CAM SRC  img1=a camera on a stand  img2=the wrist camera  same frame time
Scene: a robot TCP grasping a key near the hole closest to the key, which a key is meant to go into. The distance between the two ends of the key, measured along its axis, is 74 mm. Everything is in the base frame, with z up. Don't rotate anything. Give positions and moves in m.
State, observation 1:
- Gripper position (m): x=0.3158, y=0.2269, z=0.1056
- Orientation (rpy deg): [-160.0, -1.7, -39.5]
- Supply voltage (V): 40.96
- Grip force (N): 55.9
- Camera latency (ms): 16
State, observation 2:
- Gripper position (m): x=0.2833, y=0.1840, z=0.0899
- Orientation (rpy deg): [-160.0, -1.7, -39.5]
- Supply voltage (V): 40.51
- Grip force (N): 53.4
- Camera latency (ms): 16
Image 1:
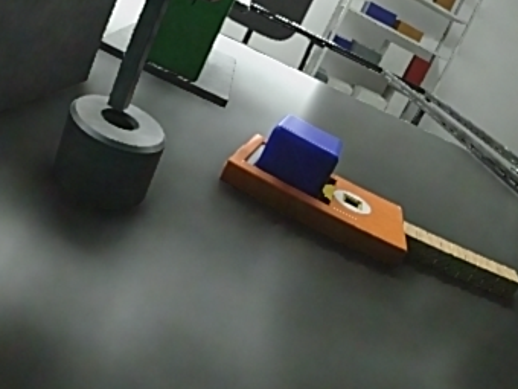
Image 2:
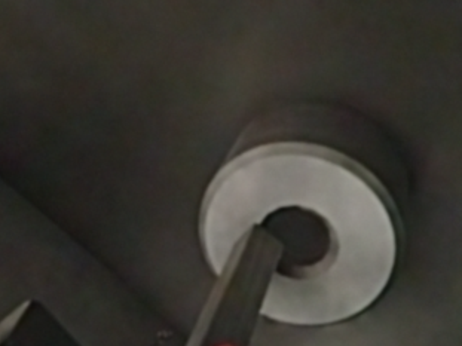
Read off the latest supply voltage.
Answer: 40.51 V
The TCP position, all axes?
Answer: x=0.2833, y=0.1840, z=0.0899
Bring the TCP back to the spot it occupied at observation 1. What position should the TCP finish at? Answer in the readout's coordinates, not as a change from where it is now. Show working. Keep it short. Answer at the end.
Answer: Now at x=0.2833, y=0.1840, z=0.0899
Move by x=0.0325, y=0.0429, z=0.0157
x: 0.2833 + 0.0325 = 0.3158
y: 0.1840 + 0.0429 = 0.2269
z: 0.0899 + 0.0157 = 0.1056
So: x=0.3158, y=0.2269, z=0.1056
